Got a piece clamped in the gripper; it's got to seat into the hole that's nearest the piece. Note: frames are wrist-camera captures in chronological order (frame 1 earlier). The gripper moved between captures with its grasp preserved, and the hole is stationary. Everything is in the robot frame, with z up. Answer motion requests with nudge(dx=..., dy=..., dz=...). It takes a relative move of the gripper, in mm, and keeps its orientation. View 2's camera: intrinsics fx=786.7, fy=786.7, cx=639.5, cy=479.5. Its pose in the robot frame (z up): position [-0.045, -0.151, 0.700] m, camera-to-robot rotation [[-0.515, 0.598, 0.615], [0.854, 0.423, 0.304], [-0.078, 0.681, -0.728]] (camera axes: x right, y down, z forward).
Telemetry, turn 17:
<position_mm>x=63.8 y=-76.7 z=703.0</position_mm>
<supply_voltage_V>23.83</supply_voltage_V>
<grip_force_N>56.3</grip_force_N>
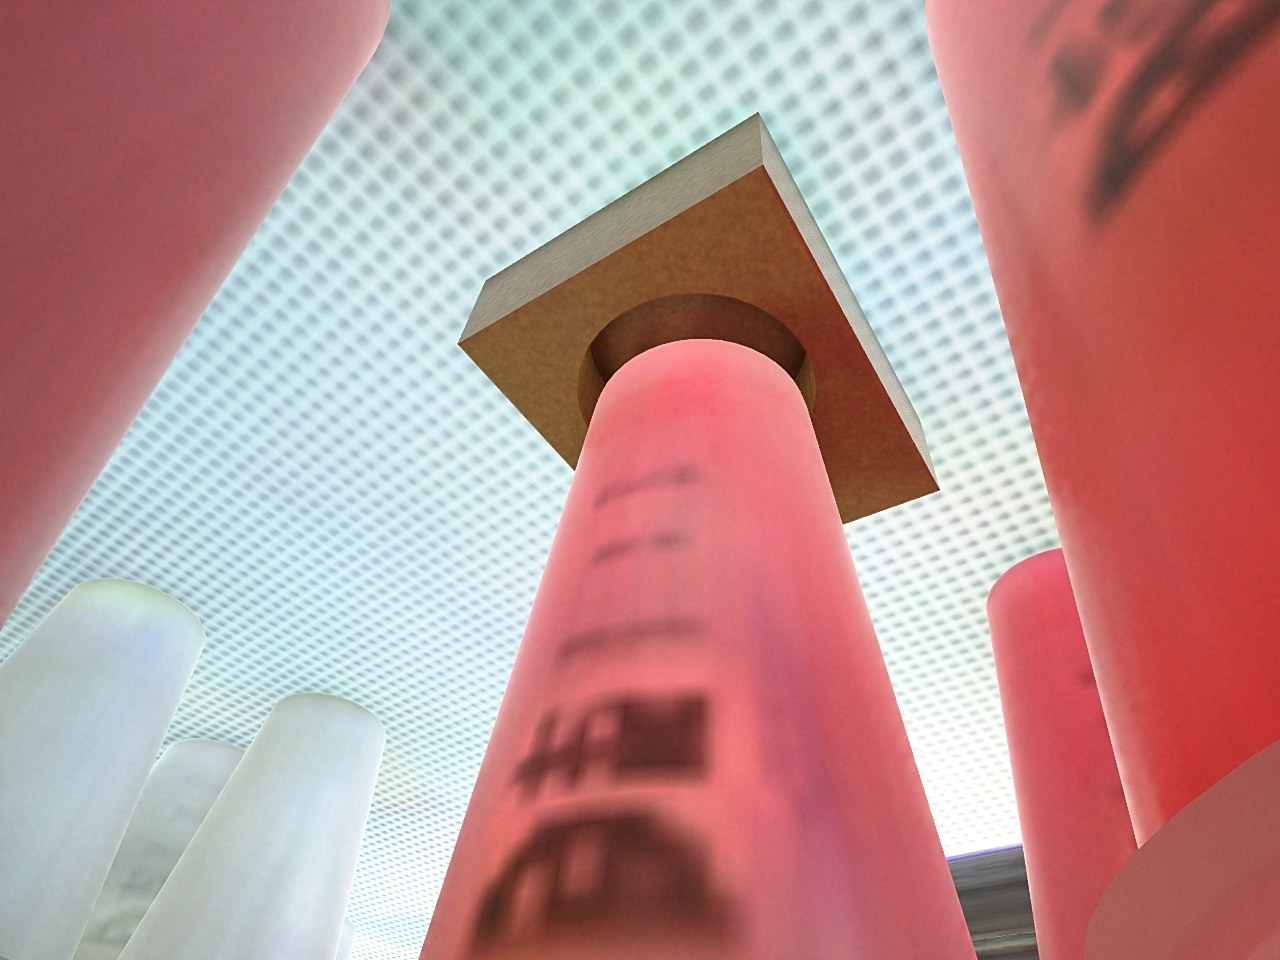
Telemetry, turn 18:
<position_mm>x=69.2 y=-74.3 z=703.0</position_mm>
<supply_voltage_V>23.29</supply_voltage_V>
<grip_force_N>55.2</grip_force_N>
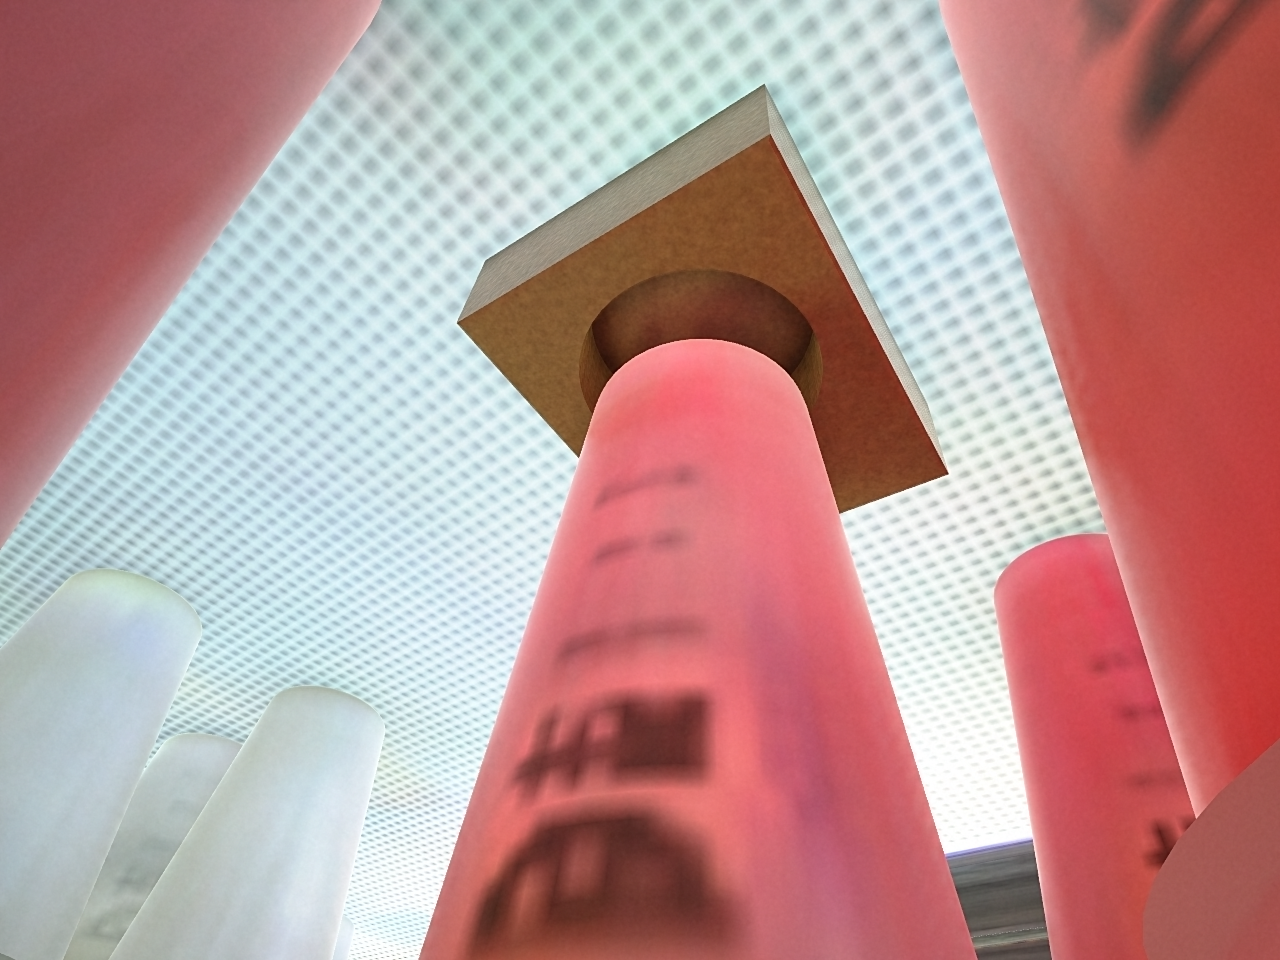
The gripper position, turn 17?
x=63.8 y=-76.7 z=703.0
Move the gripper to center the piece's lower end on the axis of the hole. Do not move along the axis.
nudge(dx=-9.8, dy=-6.9, dz=0.0)
